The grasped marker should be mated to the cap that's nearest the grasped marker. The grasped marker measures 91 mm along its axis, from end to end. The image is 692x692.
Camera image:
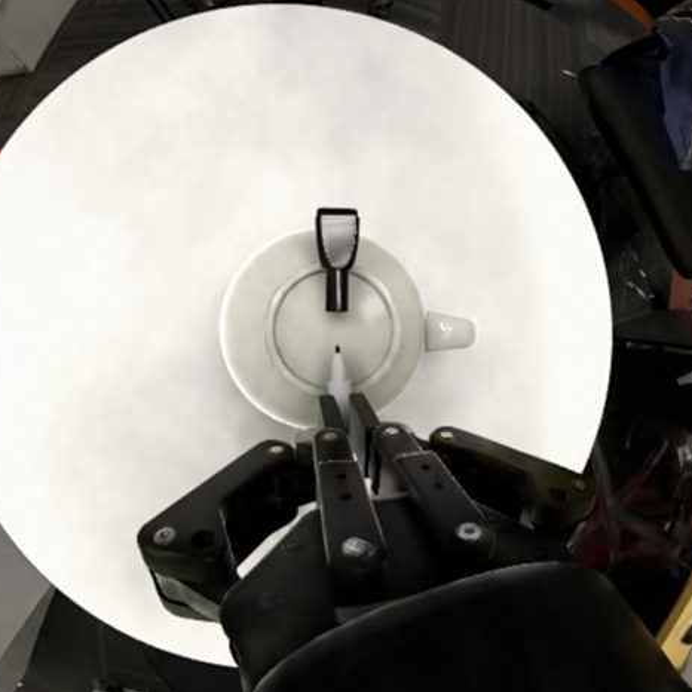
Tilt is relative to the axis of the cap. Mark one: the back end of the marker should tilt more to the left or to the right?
left
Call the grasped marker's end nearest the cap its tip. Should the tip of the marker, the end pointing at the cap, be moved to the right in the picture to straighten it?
Yes
